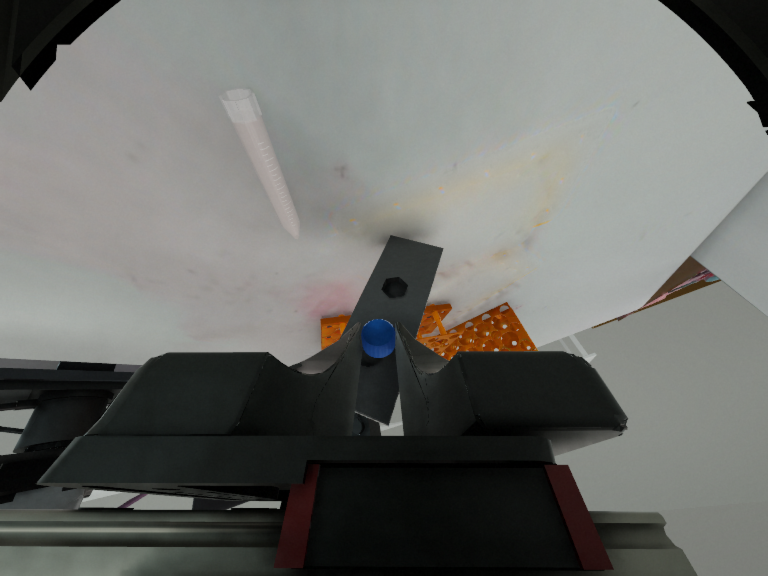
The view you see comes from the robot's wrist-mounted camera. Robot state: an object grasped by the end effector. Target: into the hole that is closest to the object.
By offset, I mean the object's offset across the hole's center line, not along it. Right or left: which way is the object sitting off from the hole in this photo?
right
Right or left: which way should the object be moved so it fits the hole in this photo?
left
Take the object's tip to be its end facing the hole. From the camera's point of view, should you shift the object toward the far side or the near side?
The far side
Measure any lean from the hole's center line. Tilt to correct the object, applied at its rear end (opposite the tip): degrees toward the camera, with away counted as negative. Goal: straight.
9°
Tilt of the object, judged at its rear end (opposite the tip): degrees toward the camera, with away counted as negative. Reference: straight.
-9°
